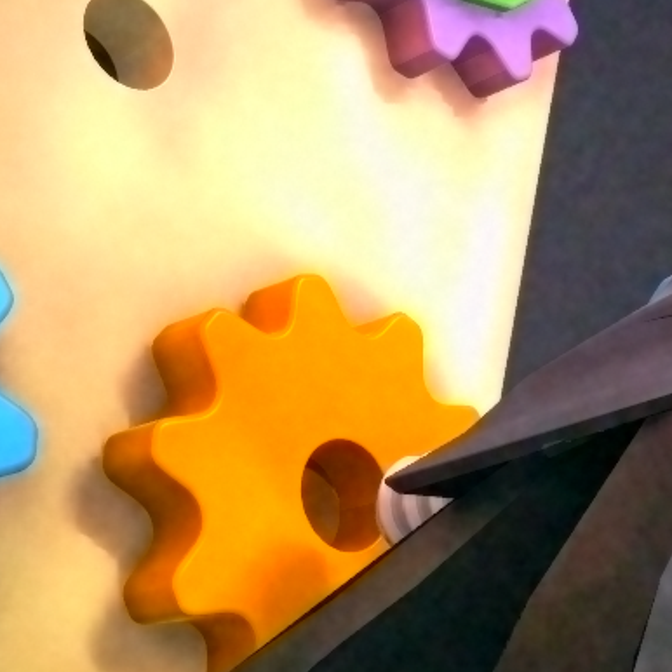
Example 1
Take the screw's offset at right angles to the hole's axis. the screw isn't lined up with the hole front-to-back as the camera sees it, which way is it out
forward, toward the camera
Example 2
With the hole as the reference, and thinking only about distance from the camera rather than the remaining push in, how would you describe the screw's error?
Closer to the camera than the target
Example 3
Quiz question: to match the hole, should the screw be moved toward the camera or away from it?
Away from it
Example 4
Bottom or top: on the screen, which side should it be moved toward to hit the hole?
top
